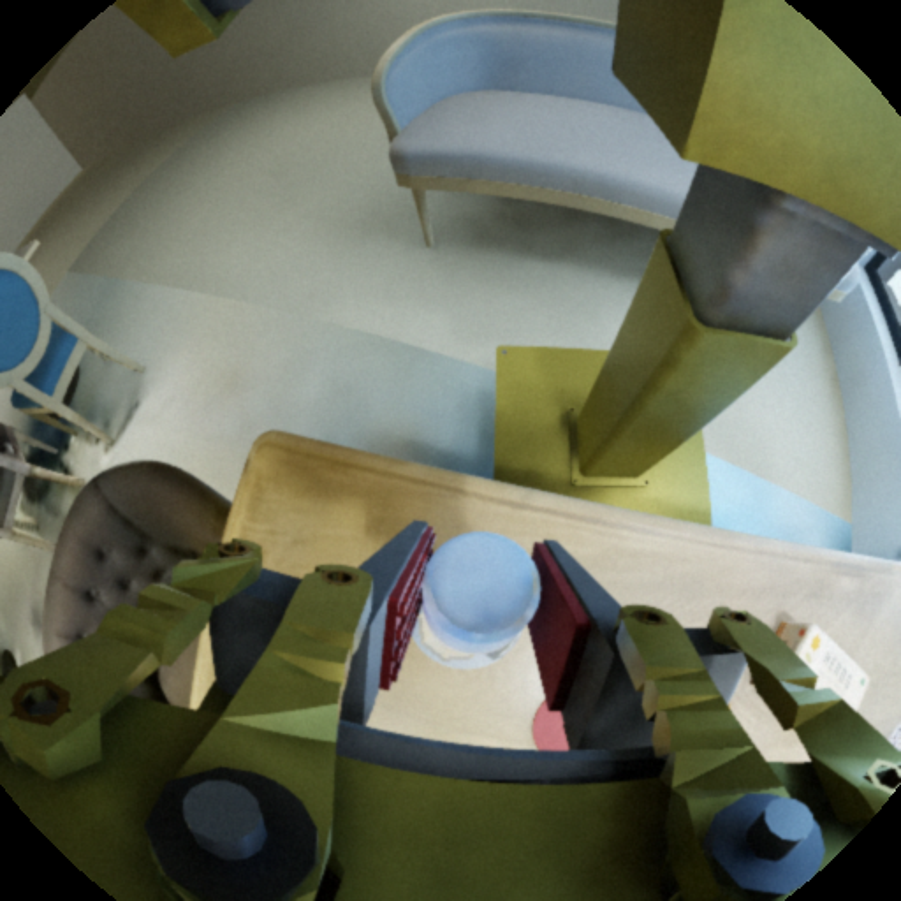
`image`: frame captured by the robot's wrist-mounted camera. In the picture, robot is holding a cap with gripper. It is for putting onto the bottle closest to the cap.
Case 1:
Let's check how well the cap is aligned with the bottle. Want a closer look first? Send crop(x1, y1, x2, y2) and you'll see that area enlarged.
crop(380, 480, 600, 700)
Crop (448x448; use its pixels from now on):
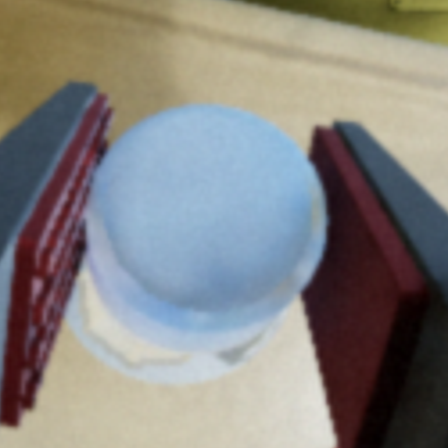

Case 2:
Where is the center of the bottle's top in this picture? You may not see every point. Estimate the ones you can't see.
(149, 298)

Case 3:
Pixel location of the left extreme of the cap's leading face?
(88, 248)

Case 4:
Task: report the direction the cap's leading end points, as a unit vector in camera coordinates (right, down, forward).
[-0.03, 0.60, 0.80]

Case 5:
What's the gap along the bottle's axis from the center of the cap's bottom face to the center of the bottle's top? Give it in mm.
Hard to tell from nearly end-on: about 5 to 20 mm. A side view would settle it.

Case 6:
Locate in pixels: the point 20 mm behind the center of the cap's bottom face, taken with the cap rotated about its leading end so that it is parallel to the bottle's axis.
(188, 265)

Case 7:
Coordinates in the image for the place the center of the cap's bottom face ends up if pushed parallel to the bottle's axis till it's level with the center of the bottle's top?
(198, 244)

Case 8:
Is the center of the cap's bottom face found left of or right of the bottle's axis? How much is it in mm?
right, 8 mm

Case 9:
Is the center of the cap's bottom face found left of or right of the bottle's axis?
right

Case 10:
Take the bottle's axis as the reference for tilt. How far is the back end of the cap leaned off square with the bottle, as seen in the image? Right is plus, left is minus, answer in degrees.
7°

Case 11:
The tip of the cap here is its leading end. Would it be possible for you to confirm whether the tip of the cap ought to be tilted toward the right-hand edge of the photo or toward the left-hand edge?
It ought to be tilted toward the right-hand edge.

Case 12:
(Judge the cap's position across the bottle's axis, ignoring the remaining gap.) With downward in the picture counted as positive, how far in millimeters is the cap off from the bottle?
-10 mm

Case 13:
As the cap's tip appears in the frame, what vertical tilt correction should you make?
Tip tilted up

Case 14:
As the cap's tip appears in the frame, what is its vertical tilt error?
Tip tilted down
